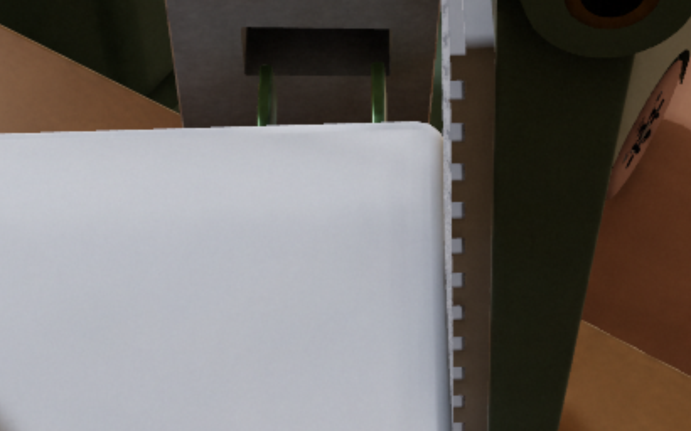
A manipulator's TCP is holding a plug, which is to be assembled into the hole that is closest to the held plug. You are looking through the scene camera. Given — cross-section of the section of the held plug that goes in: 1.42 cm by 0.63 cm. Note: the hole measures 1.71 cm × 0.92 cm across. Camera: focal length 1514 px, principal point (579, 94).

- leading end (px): (323, 78)
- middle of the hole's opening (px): (317, 52)
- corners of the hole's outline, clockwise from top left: (240, 26), (392, 29), (390, 76), (244, 75)
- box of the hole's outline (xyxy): [240, 26, 392, 76]
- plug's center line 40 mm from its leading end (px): (317, 397)
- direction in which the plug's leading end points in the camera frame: [-0.08, -0.82, 0.57]

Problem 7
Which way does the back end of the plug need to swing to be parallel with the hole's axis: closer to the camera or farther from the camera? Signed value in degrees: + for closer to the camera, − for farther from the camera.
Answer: 1

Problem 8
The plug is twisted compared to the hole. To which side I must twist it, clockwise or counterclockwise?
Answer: Clockwise

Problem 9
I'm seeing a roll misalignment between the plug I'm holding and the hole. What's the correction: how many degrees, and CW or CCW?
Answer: 4° CW

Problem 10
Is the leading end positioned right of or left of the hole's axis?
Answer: right

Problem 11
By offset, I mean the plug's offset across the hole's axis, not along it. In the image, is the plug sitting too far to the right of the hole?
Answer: Yes

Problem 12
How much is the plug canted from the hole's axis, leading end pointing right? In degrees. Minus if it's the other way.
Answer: 0

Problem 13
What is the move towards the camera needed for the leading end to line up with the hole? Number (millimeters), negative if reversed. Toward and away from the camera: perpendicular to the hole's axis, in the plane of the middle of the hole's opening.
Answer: 2.5

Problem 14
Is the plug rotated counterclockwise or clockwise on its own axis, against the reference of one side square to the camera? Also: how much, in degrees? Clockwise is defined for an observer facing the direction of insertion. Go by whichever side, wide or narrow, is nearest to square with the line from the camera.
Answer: counterclockwise, 5°
